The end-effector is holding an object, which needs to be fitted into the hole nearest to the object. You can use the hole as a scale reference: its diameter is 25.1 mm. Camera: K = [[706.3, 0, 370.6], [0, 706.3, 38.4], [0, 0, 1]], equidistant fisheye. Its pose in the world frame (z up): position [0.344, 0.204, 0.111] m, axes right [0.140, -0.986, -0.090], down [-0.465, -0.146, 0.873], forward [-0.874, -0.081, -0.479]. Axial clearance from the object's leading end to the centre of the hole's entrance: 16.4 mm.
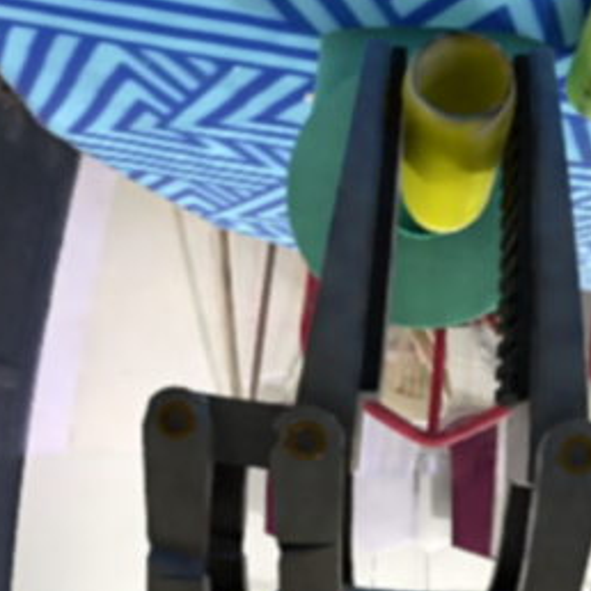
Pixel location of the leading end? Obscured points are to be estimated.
(444, 196)

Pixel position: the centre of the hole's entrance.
(423, 191)

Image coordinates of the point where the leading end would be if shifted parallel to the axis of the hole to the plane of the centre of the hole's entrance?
(444, 196)

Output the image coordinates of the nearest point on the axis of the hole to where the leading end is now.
(421, 190)

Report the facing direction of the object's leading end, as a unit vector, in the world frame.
[-0.98, -0.18, 0.09]

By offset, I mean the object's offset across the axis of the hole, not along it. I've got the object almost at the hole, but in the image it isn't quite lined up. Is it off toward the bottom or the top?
bottom

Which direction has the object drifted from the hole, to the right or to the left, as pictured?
It has drifted to the right.

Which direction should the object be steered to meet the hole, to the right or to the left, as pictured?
It should be steered to the left.

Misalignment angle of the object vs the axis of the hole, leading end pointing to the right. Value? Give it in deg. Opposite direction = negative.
-3

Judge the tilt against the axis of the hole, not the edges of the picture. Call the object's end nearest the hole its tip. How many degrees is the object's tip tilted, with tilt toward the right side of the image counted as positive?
-3°

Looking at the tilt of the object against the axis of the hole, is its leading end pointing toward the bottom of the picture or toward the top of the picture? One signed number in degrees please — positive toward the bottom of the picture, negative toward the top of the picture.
21

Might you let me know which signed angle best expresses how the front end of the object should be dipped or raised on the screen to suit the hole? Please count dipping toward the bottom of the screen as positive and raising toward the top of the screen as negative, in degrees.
-21°

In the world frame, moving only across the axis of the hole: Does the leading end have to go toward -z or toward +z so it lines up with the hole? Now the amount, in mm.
-z, 1 mm

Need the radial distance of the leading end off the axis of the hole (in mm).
6 mm
